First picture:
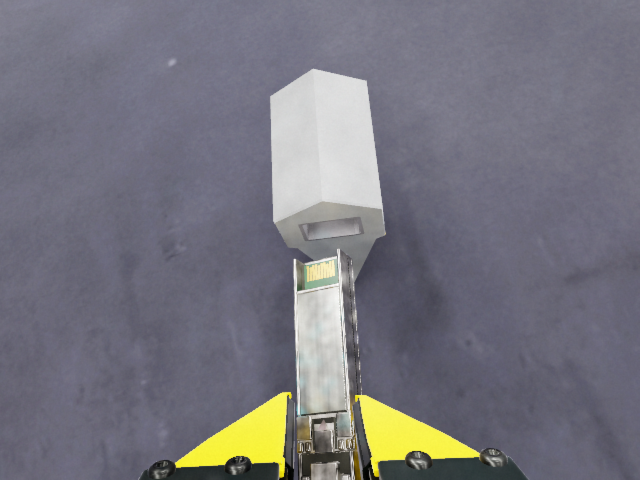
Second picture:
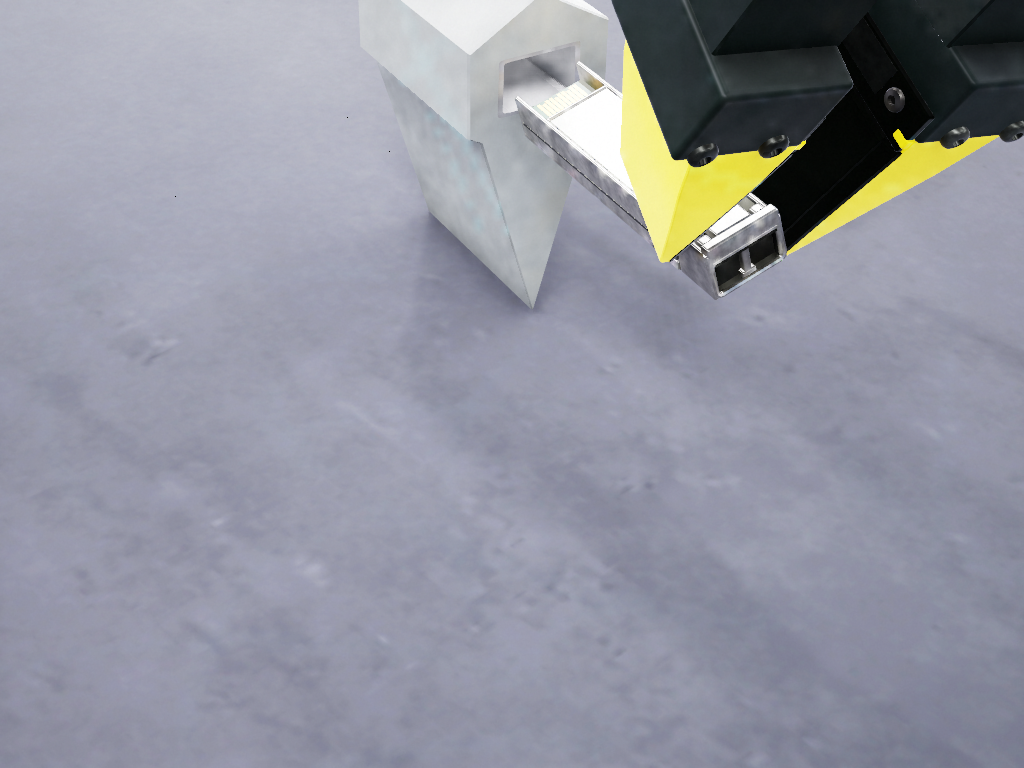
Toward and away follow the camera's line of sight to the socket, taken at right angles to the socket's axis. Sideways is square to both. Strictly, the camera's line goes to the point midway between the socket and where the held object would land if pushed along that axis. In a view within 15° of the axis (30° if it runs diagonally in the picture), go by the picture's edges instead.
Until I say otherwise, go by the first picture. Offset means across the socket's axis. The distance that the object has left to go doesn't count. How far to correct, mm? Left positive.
-3.0 mm
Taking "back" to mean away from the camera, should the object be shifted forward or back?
back
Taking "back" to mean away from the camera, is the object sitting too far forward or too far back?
too far forward
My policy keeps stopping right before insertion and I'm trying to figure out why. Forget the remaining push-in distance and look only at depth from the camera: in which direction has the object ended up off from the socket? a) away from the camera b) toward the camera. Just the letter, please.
b
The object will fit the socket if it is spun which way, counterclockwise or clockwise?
clockwise
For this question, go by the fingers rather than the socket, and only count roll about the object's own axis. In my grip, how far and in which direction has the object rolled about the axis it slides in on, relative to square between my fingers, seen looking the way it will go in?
27° counterclockwise
